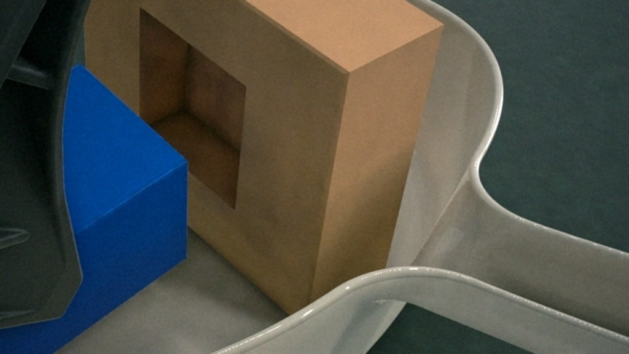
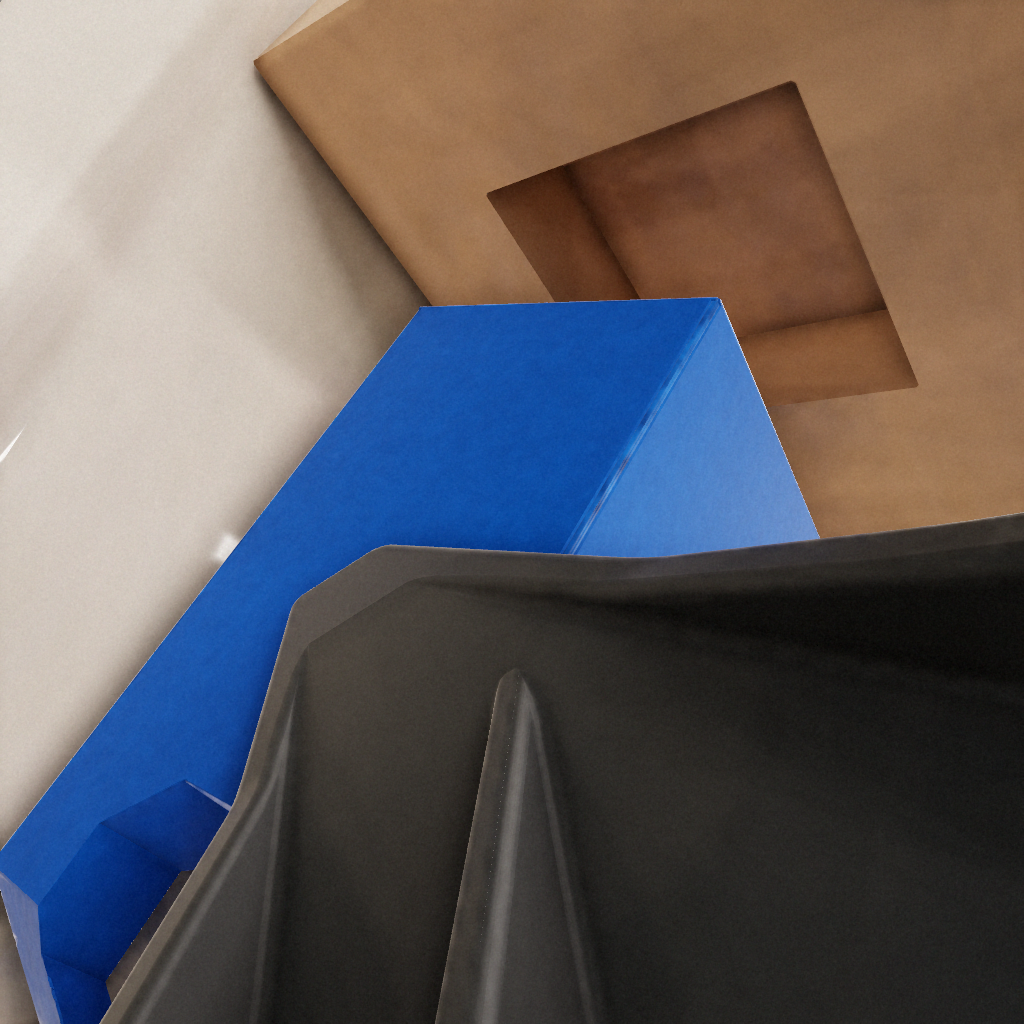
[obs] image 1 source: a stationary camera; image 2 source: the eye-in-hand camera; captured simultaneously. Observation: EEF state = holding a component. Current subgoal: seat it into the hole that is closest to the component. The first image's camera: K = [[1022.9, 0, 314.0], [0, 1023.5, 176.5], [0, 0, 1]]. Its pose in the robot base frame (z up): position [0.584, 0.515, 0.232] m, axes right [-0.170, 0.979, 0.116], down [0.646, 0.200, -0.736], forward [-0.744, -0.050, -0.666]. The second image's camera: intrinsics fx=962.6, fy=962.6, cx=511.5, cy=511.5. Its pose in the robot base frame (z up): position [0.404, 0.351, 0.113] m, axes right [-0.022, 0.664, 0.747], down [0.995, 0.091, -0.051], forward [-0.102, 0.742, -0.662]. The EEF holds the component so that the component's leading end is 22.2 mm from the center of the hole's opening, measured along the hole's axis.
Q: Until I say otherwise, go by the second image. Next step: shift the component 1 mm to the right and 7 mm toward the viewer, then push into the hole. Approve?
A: Not yet. Tilt the component's rear end 4° to the right and 6° toward the viewer, pivoting on its leading end. Roll it 6° anticlockwise, as seen from its rear end. Then make that move, and slide it straight in.
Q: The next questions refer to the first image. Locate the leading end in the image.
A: (134, 163)
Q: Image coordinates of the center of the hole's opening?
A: (188, 110)
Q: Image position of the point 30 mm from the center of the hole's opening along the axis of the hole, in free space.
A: (101, 151)
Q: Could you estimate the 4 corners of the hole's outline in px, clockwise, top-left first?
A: (139, 6), (246, 86), (235, 210), (139, 129)
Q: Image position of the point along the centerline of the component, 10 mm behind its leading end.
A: (105, 182)
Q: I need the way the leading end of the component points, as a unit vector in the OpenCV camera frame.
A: [0.70, -0.51, 0.49]
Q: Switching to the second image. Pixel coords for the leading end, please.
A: (623, 432)
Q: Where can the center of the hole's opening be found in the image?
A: (697, 288)
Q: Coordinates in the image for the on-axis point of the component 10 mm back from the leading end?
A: (588, 491)
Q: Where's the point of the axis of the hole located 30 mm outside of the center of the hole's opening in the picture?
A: (620, 448)
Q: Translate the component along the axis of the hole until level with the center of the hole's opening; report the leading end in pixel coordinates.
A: (677, 320)
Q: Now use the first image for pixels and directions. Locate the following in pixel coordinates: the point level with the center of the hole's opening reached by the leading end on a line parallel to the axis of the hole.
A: (197, 132)
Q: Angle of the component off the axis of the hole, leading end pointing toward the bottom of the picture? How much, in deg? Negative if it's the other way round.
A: -6
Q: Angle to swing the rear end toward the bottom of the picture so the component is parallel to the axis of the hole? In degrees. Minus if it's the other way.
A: -6
